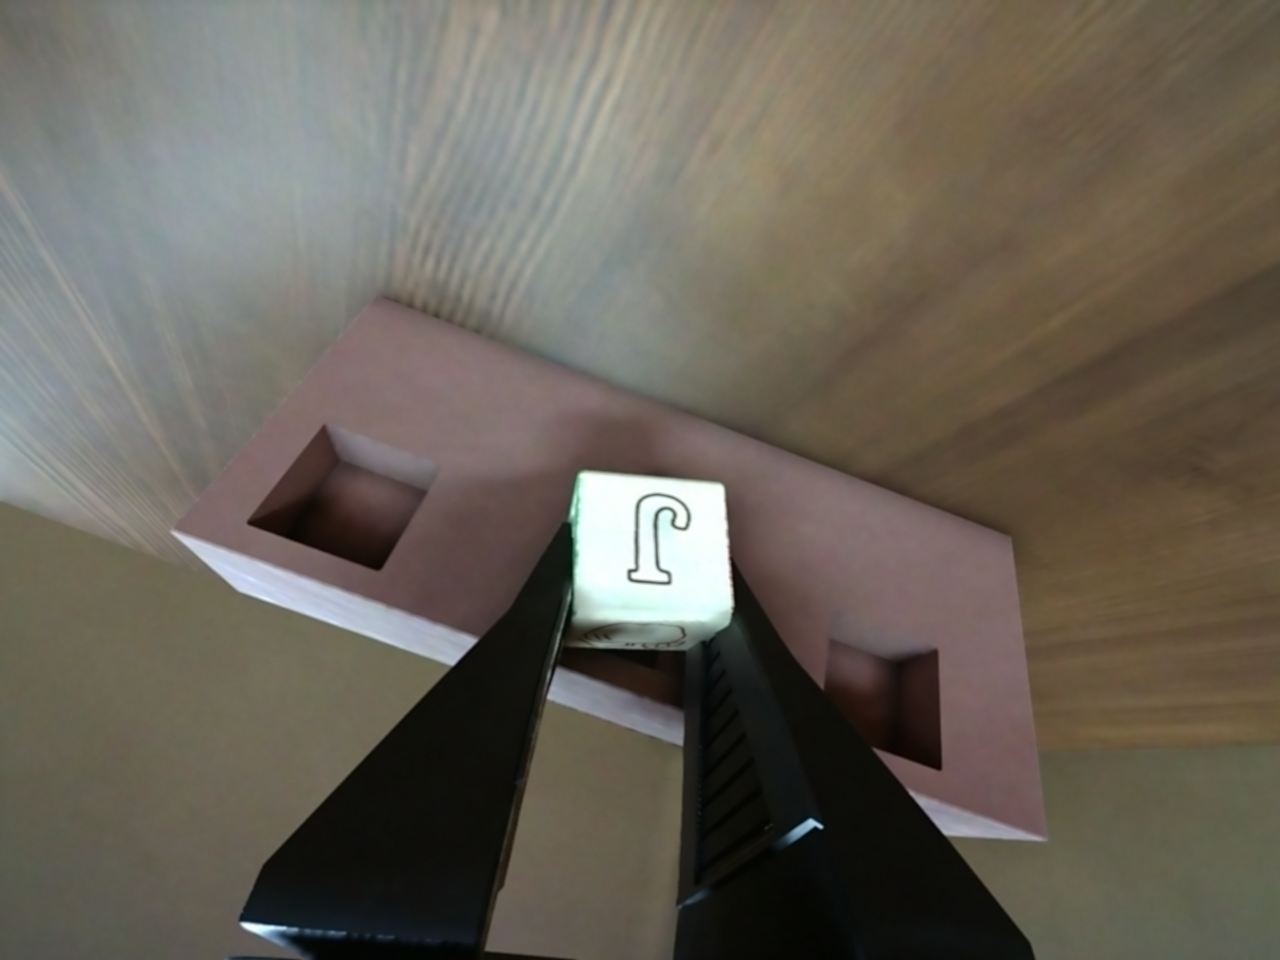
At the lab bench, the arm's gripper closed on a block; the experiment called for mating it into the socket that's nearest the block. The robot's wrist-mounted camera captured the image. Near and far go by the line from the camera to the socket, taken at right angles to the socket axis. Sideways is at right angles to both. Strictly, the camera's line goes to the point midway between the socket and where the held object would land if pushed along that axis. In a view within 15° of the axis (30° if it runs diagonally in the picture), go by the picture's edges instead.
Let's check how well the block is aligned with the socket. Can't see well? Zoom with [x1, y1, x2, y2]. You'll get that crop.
[410, 470, 720, 780]
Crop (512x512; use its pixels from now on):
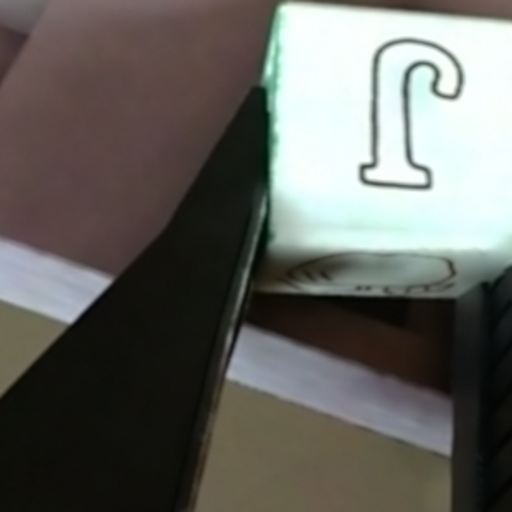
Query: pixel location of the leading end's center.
[359, 190]
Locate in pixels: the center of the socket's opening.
[352, 200]
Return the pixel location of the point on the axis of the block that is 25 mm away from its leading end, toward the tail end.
[396, 131]
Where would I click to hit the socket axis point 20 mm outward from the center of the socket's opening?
[384, 149]
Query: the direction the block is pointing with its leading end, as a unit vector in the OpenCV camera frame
[-0.20, 0.45, 0.87]
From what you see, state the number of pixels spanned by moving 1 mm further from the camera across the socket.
6.4
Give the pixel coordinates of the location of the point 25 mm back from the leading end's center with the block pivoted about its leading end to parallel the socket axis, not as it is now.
[403, 120]
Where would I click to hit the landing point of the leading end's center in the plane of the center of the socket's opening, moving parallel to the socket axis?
[353, 199]
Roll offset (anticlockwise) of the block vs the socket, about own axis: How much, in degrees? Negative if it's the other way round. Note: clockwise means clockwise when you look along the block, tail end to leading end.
17
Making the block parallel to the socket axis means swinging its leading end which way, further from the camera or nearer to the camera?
nearer
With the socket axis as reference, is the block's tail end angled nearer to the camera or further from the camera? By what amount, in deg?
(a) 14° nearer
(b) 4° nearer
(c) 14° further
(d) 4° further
b
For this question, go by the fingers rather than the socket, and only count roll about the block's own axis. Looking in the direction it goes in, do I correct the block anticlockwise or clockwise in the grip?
clockwise
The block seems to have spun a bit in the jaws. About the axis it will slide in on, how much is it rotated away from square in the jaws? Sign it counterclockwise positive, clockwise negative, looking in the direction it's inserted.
7°
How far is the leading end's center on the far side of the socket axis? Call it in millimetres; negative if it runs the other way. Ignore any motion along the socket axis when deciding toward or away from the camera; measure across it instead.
0.2
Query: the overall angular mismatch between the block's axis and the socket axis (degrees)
4°
